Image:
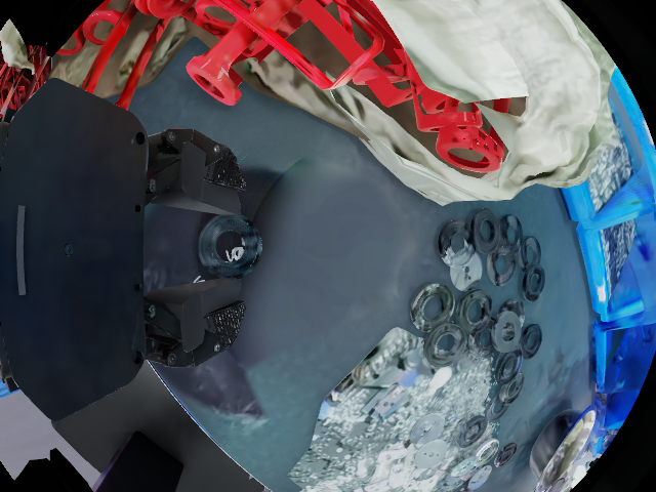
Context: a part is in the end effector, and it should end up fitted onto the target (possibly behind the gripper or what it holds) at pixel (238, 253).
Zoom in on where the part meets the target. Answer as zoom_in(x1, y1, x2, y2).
zoom_in(190, 190, 300, 300)
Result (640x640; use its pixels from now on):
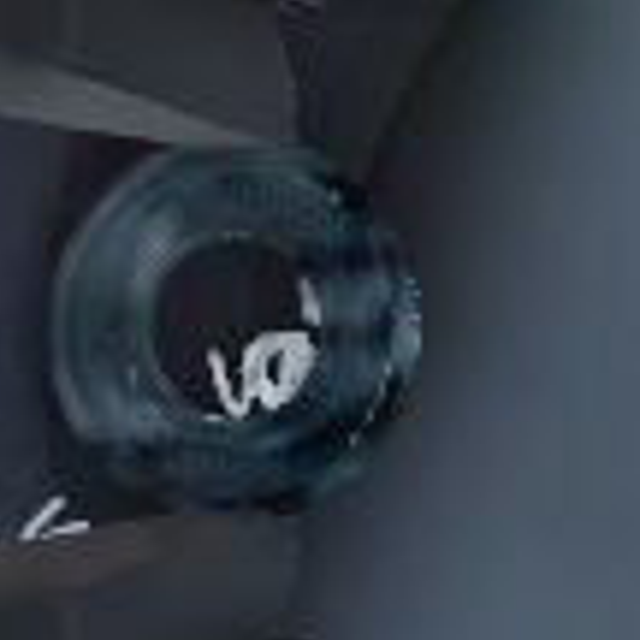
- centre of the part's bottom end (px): [237, 328]
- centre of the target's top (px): [280, 366]
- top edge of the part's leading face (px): [241, 141]
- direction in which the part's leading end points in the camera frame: [-0.13, 0.02, 0.99]
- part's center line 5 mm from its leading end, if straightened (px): [231, 327]
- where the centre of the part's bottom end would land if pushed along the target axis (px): [241, 329]

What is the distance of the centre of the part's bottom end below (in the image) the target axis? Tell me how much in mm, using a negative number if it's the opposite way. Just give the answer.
-4.8

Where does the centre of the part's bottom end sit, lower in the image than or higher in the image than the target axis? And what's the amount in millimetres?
higher, 4.8 mm

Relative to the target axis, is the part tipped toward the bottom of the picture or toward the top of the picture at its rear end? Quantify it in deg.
Hard to tell from this view: probably between 21 deg up and 8 deg down. A closer look or another angle would help.

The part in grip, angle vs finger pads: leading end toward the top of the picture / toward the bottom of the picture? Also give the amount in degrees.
Unclear from this view: somewhere between 17 deg up and 12 deg down. I'd look again from closer, or from another side.
